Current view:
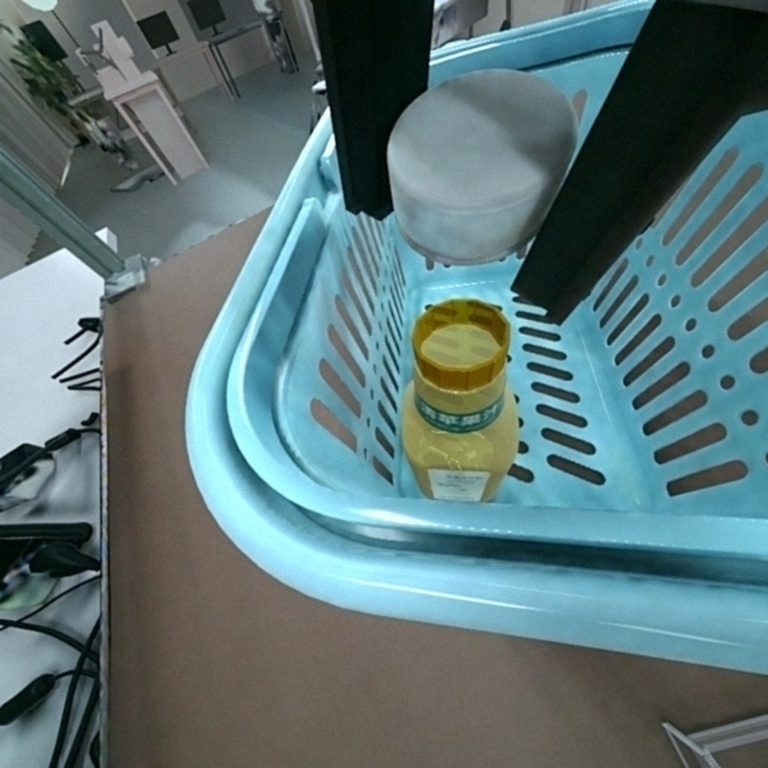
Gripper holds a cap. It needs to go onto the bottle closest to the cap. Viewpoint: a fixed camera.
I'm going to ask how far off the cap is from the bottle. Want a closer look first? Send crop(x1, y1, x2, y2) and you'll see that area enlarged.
crop(220, 0, 640, 420)
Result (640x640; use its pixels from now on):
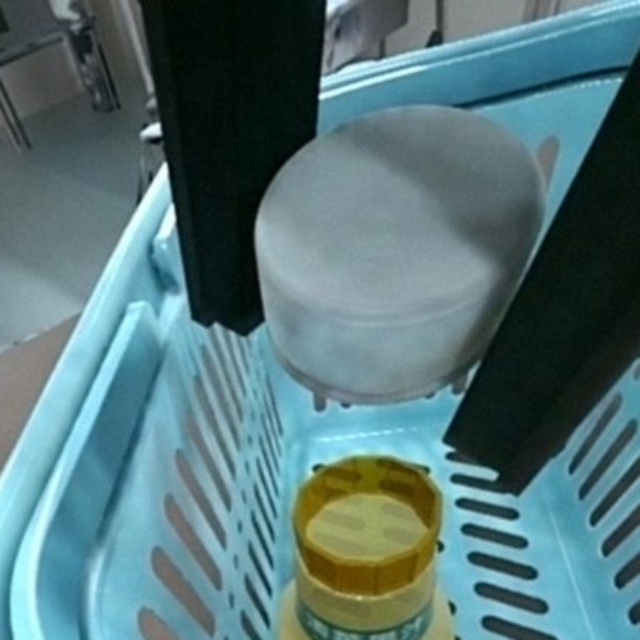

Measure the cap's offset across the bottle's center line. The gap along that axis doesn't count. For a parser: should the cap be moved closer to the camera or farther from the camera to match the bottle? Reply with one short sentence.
It should be moved closer to the camera.

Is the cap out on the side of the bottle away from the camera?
Yes

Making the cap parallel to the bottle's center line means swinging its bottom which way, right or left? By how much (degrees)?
right, 3.8°

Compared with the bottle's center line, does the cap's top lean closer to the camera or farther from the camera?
closer

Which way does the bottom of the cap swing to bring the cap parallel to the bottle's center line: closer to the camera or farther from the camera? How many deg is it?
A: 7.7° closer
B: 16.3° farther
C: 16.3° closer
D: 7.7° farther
C

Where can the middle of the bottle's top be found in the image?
(365,505)

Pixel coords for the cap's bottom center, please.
(379,309)

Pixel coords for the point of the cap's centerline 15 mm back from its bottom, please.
(391,216)

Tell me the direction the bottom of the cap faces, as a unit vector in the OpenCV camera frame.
[0.17, 0.25, 0.95]

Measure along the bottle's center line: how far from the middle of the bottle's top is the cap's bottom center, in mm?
34.7 mm

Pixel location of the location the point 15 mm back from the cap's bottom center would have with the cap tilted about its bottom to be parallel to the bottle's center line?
(384,199)

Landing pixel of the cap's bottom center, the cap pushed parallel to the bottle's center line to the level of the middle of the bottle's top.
(372,461)

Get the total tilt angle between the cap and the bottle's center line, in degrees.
16.7°
